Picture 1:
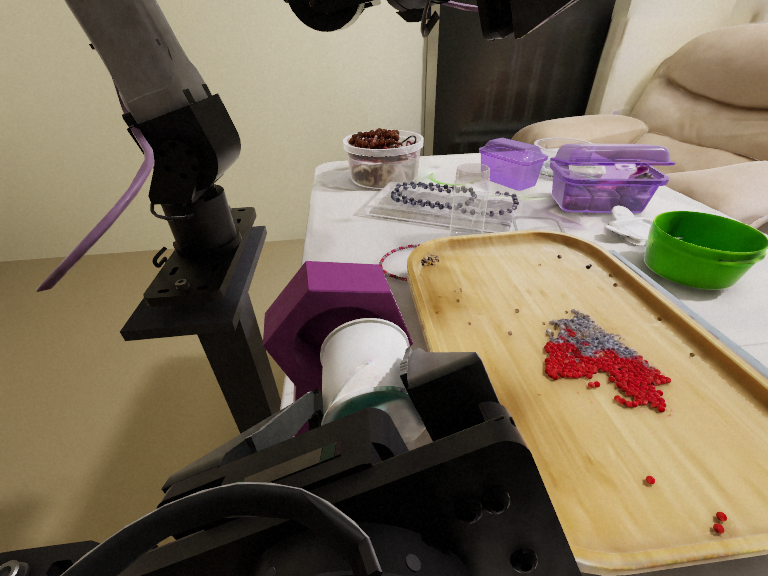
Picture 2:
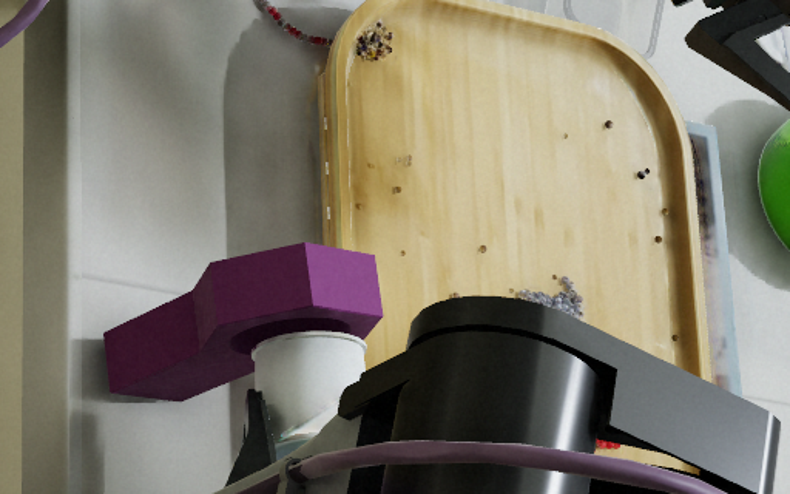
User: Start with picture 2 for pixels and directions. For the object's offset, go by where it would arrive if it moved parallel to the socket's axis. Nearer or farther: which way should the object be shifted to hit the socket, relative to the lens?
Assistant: Nearer

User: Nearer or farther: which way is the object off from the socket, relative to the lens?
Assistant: Farther

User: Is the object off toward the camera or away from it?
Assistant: away

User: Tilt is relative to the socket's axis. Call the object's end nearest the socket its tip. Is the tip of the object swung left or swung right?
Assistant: It's swung right.

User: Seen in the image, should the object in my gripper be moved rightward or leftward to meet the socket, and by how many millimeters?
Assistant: Leftward, 7 mm

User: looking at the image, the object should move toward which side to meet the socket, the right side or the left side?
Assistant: the left side

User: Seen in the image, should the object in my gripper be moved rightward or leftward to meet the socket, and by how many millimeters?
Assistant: Leftward, 7 mm
